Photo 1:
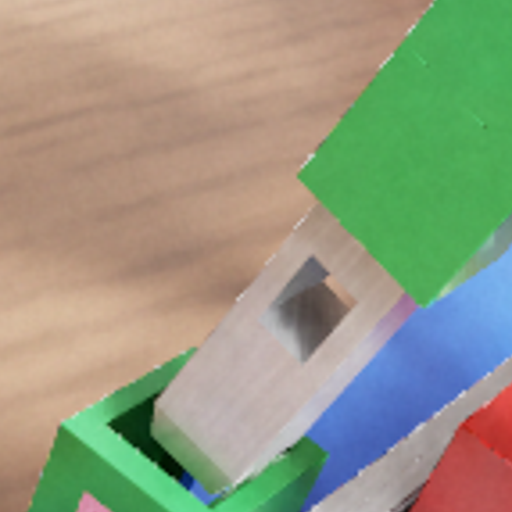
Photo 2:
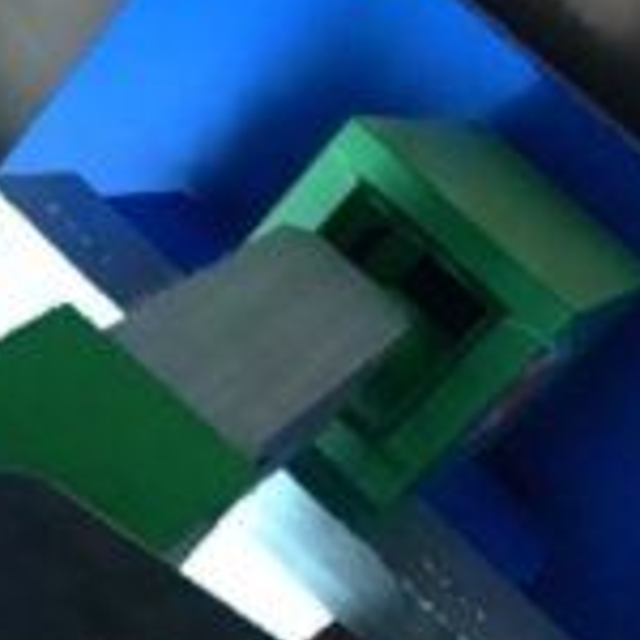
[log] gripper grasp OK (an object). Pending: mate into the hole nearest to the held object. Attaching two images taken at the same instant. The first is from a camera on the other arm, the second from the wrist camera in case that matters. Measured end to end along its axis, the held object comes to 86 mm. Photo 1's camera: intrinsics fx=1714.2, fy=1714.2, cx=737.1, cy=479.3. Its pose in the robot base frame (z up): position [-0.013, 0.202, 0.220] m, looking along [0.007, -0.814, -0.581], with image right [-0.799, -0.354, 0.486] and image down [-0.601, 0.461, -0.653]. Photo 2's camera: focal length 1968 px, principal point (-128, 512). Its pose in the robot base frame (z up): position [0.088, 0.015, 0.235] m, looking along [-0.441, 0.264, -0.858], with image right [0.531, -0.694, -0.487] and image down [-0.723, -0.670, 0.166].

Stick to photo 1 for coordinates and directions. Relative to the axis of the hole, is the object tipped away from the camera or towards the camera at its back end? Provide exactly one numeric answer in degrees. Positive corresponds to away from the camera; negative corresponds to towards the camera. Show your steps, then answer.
If it were straight, the object would be seen about 47° from end-on
It's seen about 47° from end-on
Its back end leans 47 - 47 = 0°
So: 0

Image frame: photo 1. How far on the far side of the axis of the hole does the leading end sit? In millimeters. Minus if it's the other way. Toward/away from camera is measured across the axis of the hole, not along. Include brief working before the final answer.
Photo 1: leading end at (205, 448), hole at (201, 438)
Photo 2: leading end at (324, 315), hole at (369, 316)
Let g be the gap along the axis, d the offset away from photo 1's camera, and s the offset to the right in photo 1
s ≈ 1.0 mm
In photo 1 it looks -1.0 mm out along the axis: 0.73 g + 0.68 d = -1.0
In photo 2 it looks 3.6 mm out along the axis: 0.27 g - 0.78 d + 0.57 s = 3.6
Solving: g = 1.7 mm, d = -3.3 mm
So: -3.3

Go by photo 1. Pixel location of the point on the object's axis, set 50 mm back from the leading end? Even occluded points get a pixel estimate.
(419, 198)

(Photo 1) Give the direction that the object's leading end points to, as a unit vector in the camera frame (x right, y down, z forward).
[-0.64, 0.55, 0.53]

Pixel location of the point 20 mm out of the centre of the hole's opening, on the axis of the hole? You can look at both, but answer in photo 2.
(301, 336)

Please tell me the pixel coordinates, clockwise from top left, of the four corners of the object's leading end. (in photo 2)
(313, 224), (415, 310), (335, 403), (239, 319)

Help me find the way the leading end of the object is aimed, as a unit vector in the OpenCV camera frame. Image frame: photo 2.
[0.54, -0.33, 0.77]

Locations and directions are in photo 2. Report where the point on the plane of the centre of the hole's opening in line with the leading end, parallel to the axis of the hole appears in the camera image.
(330, 313)

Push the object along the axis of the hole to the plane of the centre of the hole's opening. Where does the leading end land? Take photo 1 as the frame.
(201, 457)

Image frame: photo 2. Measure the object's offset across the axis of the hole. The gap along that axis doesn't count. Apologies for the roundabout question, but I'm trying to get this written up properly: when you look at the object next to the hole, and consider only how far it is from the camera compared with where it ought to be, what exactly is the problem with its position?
It's too far from the camera

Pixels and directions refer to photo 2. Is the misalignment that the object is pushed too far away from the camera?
Yes

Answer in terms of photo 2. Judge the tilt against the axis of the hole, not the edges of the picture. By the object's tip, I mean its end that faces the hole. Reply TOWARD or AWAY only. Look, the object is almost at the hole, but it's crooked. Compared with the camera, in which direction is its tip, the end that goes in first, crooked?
TOWARD
